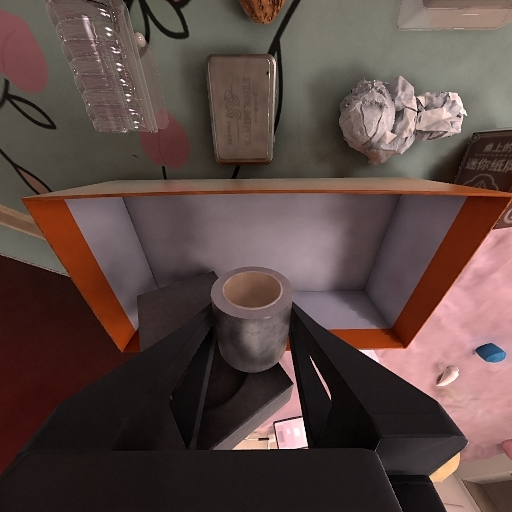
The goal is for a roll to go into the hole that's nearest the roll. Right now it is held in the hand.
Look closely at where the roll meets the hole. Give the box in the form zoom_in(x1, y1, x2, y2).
zoom_in(90, 190, 400, 500)
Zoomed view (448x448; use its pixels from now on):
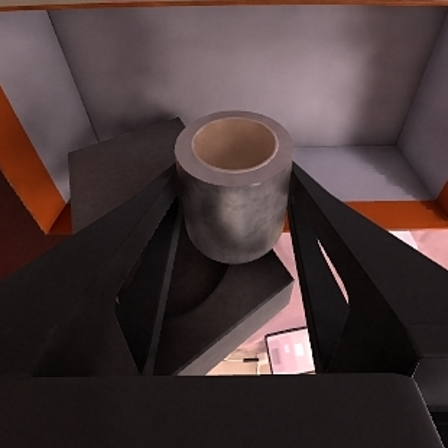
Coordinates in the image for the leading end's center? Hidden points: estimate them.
[235, 213]
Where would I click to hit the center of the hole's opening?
[172, 244]
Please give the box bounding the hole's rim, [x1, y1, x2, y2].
[107, 194, 232, 320]
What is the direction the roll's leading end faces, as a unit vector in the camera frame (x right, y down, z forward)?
[0.00, 0.88, 0.47]
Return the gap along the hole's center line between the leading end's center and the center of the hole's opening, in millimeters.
3.1 mm
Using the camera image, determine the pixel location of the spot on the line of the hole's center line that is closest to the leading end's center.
[171, 240]
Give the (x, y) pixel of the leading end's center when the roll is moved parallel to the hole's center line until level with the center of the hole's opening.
[235, 217]
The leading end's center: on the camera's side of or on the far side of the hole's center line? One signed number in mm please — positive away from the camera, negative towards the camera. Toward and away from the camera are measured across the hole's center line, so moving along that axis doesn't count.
6.2
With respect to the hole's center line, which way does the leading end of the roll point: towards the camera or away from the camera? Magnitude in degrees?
Towards, 3°
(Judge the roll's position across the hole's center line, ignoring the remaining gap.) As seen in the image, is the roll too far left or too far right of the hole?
Too far right
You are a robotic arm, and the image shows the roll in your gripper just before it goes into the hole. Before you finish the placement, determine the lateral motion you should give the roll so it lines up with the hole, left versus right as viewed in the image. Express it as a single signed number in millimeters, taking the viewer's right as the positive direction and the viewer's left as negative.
-28.9 mm
